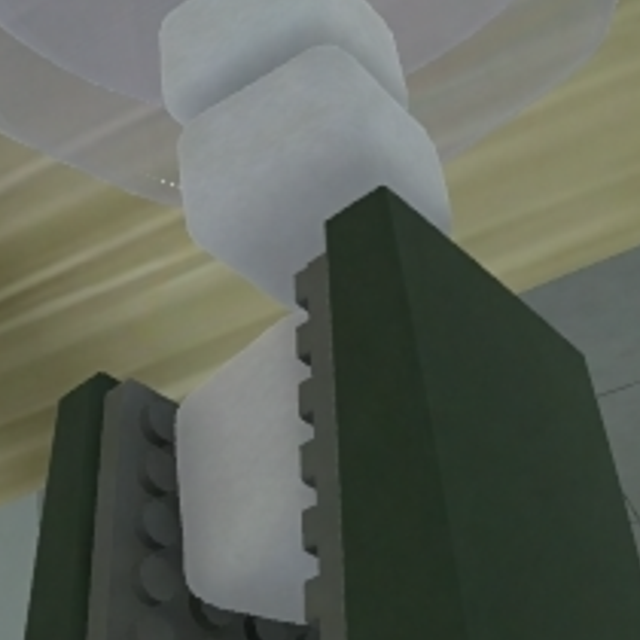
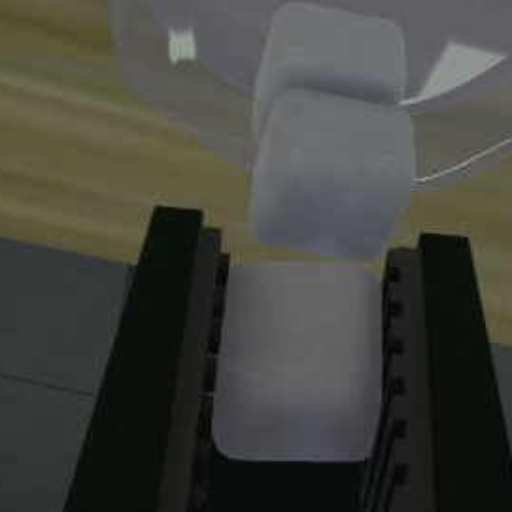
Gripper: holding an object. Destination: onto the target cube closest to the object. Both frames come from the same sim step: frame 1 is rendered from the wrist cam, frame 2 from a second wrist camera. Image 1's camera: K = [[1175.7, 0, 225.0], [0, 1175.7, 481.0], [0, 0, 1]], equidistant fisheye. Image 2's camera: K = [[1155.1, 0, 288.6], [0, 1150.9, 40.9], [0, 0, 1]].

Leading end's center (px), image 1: (297, 368)
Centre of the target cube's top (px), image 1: (326, 248)
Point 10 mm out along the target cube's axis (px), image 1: (346, 360)
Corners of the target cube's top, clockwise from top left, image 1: (184, 245), (356, 150), (460, 252), (301, 329)
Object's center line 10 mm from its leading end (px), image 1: (314, 497)
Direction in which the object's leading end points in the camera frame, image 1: [-0.08, -0.89, 0.45]
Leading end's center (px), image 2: (302, 288)
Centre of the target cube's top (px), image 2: (329, 222)
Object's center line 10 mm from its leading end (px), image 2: (296, 376)
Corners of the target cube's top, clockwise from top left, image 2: (277, 167), (416, 193), (377, 272), (249, 250)
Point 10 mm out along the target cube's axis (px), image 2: (327, 301)
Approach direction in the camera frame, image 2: [0.05, -0.70, 0.71]
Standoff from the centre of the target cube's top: 10.1 mm
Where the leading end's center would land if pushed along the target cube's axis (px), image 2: (306, 208)
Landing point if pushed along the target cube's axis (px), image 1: (280, 255)

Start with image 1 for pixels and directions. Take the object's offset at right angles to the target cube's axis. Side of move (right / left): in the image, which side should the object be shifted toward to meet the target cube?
Right

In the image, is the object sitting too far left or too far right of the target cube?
Left

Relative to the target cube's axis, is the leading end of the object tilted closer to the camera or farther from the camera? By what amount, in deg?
0.1° closer

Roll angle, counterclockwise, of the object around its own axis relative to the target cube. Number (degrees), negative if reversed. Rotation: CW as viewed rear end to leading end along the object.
16.9
